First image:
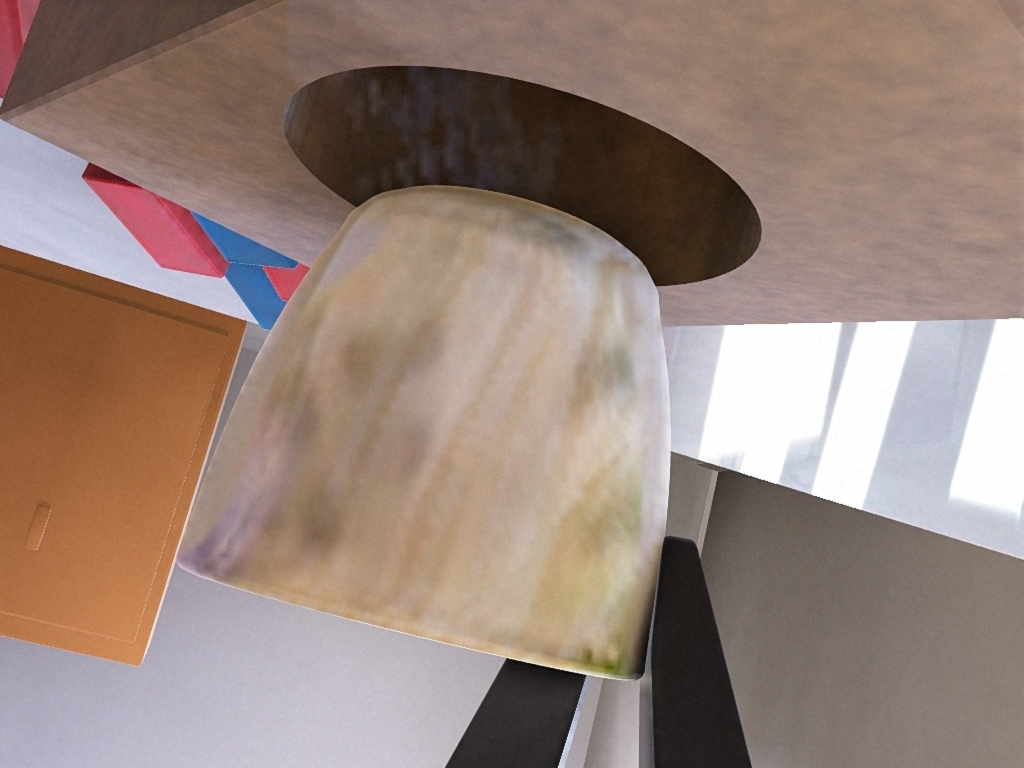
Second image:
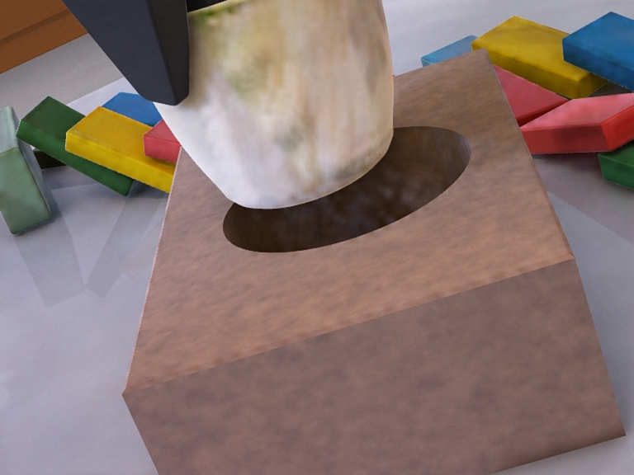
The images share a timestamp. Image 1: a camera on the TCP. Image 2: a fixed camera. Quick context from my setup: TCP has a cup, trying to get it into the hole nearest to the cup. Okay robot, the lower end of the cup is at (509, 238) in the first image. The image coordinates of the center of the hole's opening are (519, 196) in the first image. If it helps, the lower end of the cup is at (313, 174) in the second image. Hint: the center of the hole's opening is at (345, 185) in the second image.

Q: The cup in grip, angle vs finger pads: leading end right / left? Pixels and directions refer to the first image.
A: right
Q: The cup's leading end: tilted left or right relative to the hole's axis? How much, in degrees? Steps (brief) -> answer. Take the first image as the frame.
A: Leading end at (509, 238)
50 mm back along its center line: (410, 620)
If it were straight, that would be at (409, 619)
The difference has a component of 1.8 px right
At about 8.26 px/mm, that's 1.8 / 8.26 = 0.2 mm
Its rear end leans asin(0.2 / 50) = 0° that way
So: 0°
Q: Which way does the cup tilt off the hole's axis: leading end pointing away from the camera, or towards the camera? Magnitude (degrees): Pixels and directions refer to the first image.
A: towards, 1°
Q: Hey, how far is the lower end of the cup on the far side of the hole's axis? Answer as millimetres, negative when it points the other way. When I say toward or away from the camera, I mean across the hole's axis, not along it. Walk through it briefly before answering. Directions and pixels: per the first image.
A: The first image: leading end at (509, 238), hole at (519, 196)
The second image: leading end at (313, 174), hole at (345, 185)
Let g be the gap along the axis, d the offset away from the first image's camera, and s the offset to the right in the first image
s ≈ 0.1 mm
In the first image it looks 5.6 mm out along the axis: 0.93 g + 0.36 d = 5.6
In the second image it looks -6.0 mm across the axis (right is positive): -0.57 d - 0.82 s = -6.0
Solving: g = 2.0 mm, d = 10.4 mm
So: +10.4
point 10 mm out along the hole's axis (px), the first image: (499, 272)
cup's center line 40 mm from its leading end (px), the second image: (251, 13)
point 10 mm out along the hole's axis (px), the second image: (330, 146)
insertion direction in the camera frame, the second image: [0.32, 0.86, 0.39]
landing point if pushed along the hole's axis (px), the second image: (315, 181)
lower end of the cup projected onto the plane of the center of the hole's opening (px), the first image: (512, 225)
